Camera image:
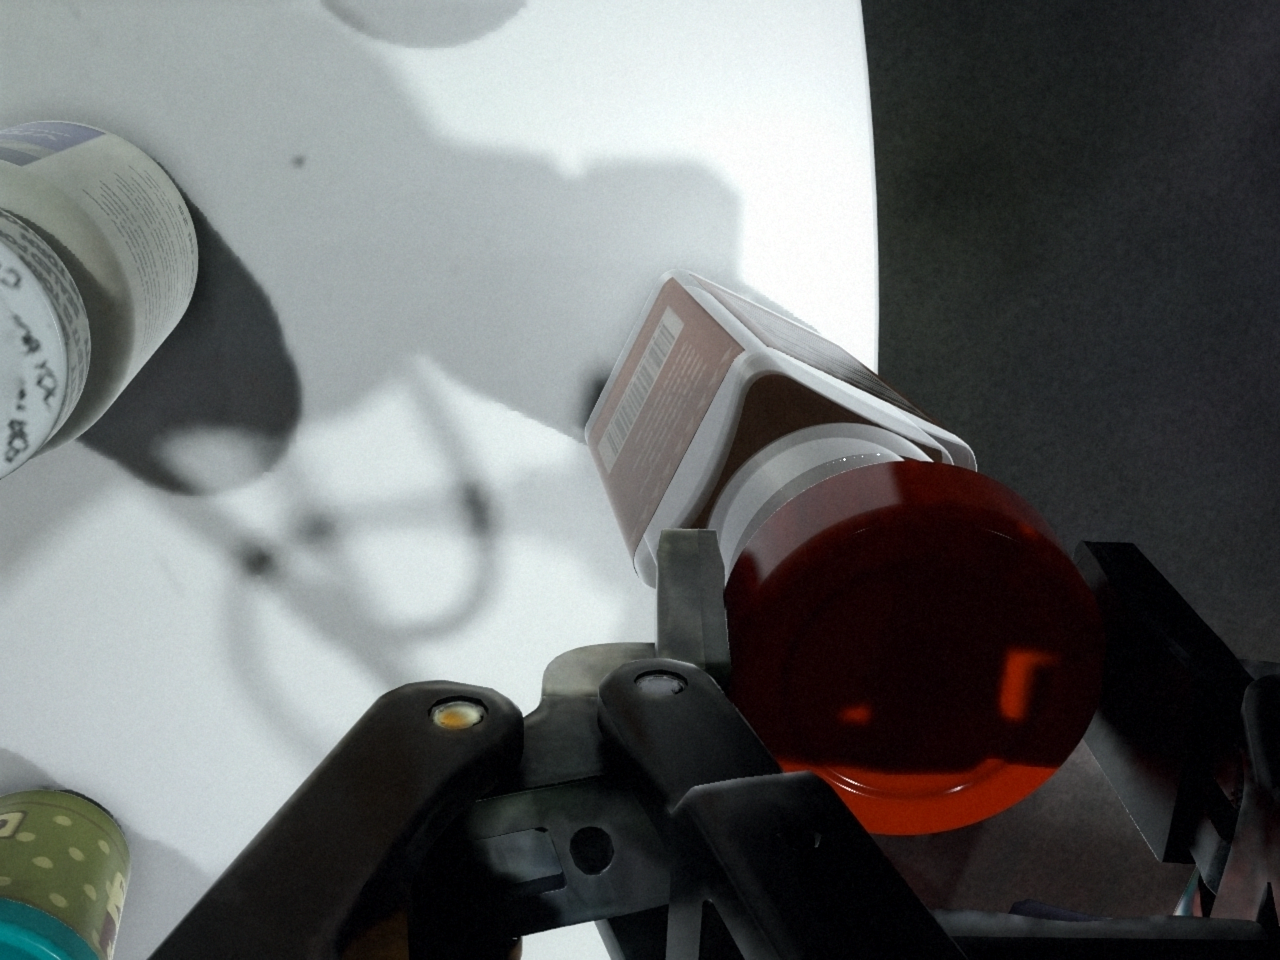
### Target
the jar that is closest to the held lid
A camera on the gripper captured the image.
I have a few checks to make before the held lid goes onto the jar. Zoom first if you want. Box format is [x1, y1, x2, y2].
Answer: [600, 250, 1160, 810]
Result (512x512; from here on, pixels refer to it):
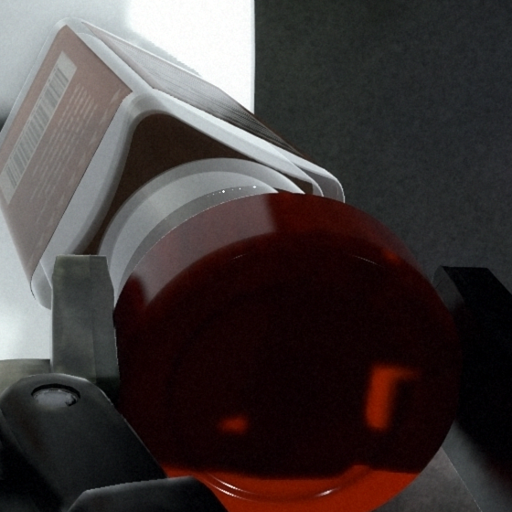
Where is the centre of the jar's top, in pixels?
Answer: [240, 309]
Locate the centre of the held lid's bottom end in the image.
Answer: [270, 343]
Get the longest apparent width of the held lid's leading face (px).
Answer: 330 px
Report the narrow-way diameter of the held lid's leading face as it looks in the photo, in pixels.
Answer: 284 px
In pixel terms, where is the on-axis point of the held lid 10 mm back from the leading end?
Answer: [284, 380]
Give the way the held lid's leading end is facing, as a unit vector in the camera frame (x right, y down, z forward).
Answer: [-0.01, -0.38, 0.93]
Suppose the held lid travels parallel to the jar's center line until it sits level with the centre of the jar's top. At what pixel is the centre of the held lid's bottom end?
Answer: [236, 299]
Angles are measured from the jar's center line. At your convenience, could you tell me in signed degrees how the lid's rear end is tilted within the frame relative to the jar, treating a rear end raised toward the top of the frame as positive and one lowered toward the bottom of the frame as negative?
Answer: -3.7°
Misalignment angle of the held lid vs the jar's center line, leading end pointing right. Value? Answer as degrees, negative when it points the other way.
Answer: +8.0
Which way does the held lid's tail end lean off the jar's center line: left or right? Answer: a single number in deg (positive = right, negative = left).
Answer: -8.0
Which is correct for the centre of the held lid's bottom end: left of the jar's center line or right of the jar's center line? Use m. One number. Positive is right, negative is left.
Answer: -0.001
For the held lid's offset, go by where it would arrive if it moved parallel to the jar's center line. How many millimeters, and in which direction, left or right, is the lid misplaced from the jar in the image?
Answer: 1 mm, left
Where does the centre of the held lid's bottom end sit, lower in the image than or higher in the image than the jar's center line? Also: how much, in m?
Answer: Higher, 0.002 m
